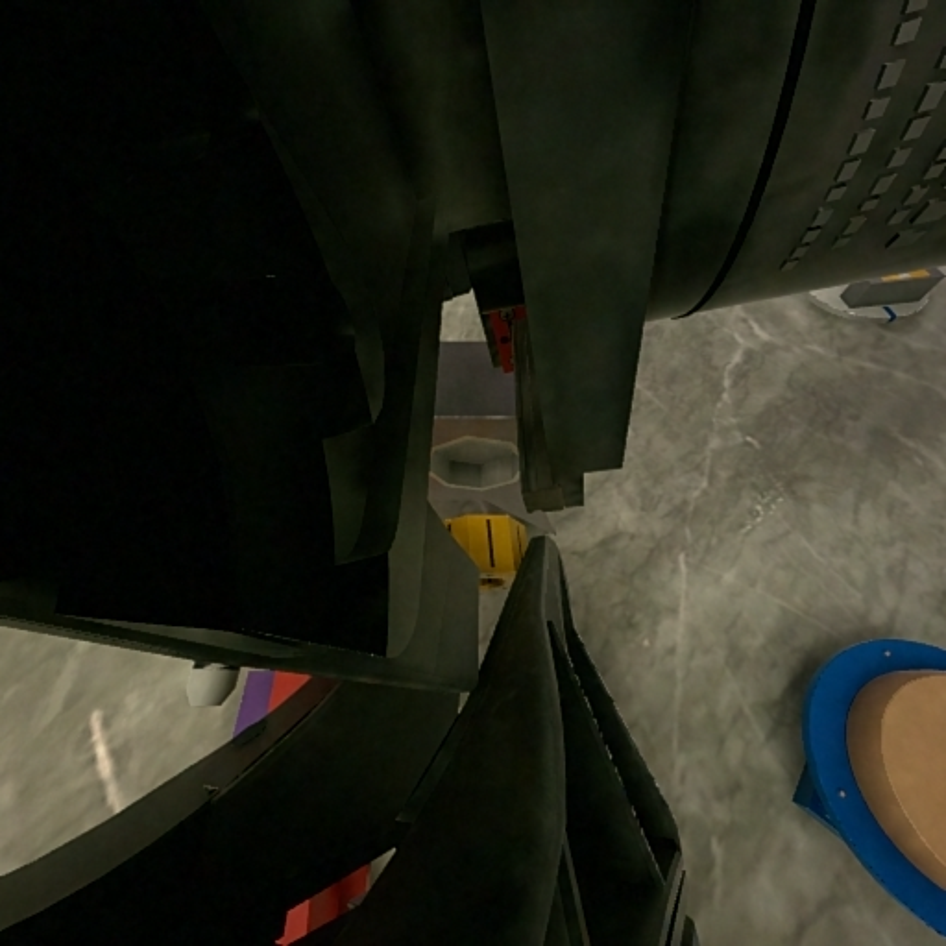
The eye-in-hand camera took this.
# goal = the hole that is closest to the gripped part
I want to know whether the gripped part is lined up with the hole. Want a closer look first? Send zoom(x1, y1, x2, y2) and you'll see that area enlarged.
zoom(360, 390, 590, 620)
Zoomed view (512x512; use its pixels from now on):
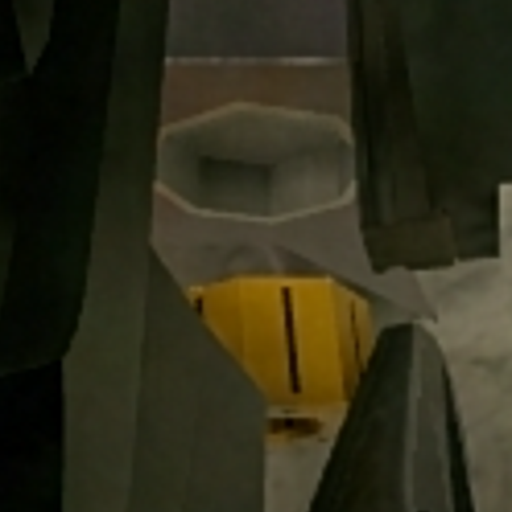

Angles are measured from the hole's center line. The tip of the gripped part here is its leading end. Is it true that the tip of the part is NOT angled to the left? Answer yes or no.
no

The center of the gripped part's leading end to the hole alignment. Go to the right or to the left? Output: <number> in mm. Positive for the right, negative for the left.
0
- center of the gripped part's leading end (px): x=255, y=309
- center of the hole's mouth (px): x=257, y=169
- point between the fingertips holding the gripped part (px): x=265, y=346
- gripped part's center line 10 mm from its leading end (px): x=261, y=377
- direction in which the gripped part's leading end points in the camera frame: [-0.07, -0.89, 0.45]
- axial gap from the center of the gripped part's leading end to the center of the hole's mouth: 24 mm
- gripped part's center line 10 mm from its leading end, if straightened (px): x=255, y=376
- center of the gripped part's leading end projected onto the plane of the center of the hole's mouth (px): x=256, y=169
